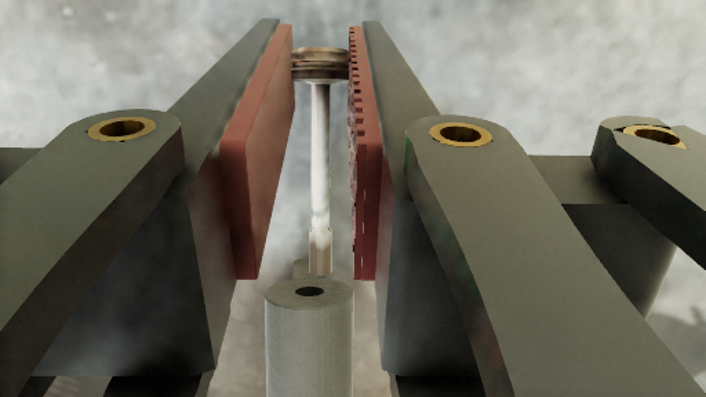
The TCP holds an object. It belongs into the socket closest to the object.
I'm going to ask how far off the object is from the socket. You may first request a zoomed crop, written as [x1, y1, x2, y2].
[230, 140, 410, 320]
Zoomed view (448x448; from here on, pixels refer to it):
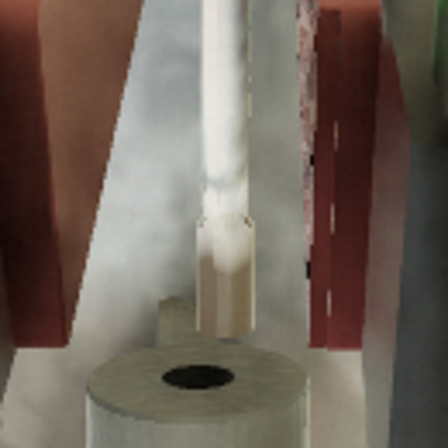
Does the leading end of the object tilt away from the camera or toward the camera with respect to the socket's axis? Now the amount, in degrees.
Away, 1°
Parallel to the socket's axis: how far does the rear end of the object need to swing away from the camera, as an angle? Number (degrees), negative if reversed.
1
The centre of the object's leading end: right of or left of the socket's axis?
Right
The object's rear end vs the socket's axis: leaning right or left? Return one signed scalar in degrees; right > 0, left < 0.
0
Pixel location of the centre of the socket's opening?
[198, 376]
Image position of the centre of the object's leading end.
[225, 328]
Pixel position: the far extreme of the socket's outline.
[198, 364]
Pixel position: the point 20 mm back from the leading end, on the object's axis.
[225, 137]
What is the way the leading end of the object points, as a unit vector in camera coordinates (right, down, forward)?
[-0.01, 0.99, 0.17]
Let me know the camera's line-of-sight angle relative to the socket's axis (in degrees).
71°
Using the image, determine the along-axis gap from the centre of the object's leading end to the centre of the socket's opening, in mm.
6 mm
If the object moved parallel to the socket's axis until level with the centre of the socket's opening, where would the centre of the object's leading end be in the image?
[225, 383]
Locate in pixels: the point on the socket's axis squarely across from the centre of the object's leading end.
[198, 323]
